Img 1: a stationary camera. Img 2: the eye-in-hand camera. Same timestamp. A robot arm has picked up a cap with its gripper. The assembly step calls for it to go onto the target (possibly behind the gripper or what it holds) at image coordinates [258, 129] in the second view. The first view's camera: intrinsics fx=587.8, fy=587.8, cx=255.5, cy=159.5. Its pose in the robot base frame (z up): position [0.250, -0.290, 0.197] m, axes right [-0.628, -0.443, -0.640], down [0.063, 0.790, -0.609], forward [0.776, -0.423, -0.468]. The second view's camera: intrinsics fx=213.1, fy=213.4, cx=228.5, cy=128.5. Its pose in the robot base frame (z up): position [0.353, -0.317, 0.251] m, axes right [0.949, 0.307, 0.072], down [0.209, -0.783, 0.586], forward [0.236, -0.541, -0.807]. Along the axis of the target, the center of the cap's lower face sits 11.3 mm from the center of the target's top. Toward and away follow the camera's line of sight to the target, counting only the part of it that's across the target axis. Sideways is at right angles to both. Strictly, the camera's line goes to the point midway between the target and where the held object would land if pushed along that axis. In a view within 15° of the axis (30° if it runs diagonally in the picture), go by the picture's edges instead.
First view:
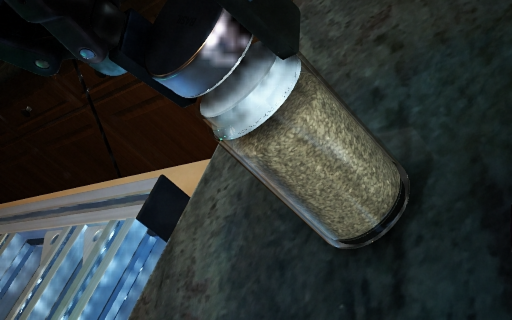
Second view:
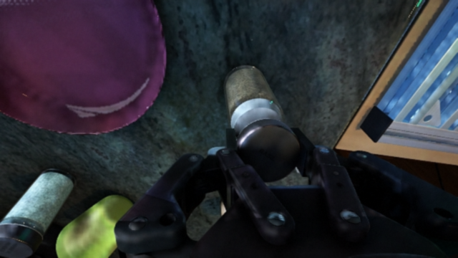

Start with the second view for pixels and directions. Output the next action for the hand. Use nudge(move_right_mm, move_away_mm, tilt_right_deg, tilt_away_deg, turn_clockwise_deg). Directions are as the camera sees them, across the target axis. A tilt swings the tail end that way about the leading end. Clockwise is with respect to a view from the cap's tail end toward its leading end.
nudge(-0.5, -8.7, -5, 14, 0)
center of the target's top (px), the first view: (235, 75)
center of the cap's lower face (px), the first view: (213, 42)
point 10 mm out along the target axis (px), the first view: (216, 55)
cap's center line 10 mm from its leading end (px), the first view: (192, 27)
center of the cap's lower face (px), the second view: (265, 147)
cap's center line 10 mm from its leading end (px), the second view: (268, 153)
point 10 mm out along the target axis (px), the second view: (261, 137)
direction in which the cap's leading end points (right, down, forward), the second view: [-0.07, -0.35, 0.93]
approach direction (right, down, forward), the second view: [-0.07, -0.59, 0.81]
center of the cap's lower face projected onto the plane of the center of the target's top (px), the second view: (262, 137)
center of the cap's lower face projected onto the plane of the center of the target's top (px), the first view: (234, 64)
